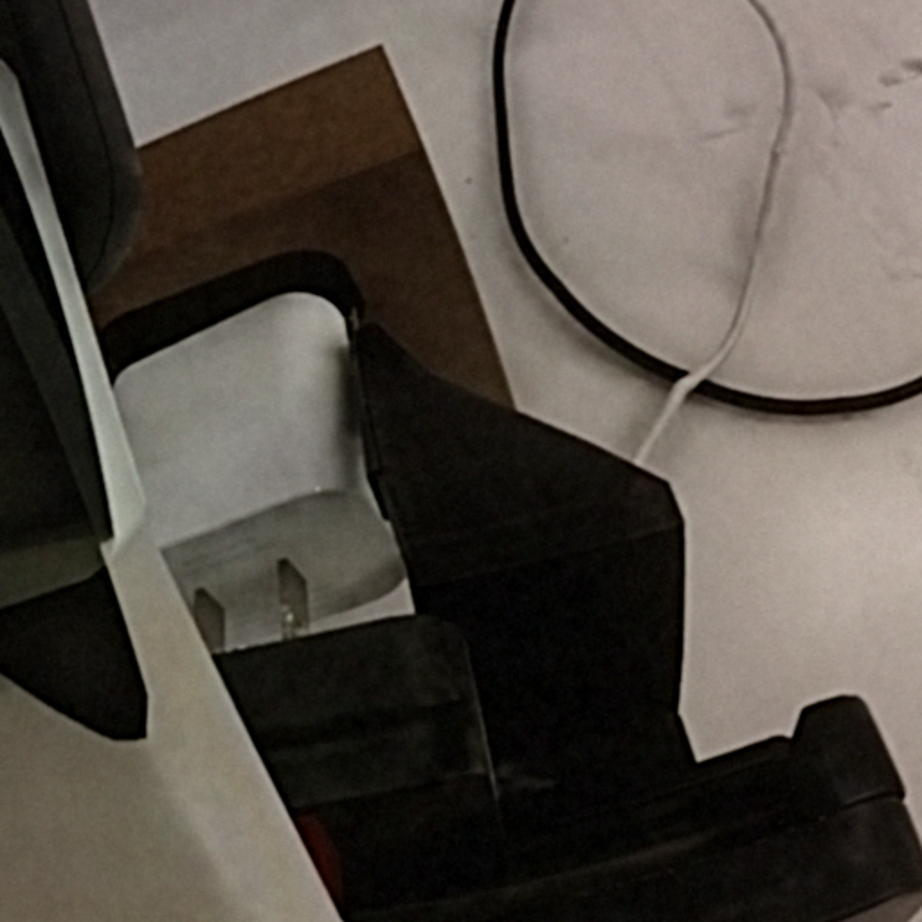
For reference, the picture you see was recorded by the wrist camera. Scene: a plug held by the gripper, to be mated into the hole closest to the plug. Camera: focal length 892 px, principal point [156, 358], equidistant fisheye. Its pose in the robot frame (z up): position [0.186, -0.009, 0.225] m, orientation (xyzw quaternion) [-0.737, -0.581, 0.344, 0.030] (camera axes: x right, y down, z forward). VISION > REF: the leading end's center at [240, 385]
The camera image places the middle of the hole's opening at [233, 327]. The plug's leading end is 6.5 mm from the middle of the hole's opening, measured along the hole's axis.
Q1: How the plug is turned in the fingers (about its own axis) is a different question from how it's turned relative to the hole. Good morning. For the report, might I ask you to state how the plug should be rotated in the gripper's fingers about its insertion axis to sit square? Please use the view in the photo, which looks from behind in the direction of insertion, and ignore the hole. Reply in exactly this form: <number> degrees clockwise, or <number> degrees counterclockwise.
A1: 11 degrees clockwise

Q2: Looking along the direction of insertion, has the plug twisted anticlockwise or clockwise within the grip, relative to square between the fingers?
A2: anticlockwise

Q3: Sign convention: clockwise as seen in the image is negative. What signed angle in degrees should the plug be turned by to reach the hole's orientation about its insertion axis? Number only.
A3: -4

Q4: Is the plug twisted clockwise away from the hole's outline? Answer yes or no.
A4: No

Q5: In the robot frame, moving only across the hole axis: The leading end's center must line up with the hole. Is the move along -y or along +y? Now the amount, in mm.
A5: 3.0 mm +y

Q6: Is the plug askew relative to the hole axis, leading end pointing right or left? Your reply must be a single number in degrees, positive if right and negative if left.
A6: 4

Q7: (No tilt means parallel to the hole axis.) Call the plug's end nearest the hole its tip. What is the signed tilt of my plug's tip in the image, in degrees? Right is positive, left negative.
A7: 4°

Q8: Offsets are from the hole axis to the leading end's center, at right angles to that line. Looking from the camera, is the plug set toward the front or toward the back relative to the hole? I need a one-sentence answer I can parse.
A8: It is set toward the back.

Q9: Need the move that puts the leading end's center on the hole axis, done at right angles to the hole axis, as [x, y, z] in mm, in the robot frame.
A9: [0.0, 3.0, 7.5]

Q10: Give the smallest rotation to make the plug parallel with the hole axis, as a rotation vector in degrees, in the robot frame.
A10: [0, 19, -3]

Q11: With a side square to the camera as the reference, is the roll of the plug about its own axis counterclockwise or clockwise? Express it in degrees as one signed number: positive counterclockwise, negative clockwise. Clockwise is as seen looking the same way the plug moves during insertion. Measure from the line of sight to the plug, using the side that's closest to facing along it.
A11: 27

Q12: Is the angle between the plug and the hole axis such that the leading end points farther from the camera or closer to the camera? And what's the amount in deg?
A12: 19° farther

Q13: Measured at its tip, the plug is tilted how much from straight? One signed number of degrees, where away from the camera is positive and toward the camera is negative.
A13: +19°

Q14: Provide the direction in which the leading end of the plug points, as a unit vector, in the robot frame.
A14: [-0.94, -0.04, -0.33]
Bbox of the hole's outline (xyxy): [100, 250, 366, 390]
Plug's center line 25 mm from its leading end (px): [246, 494]
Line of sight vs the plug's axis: 41°
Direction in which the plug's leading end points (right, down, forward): [0.04, -0.63, 0.78]
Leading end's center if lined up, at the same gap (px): [238, 360]
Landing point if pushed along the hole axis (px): [235, 353]
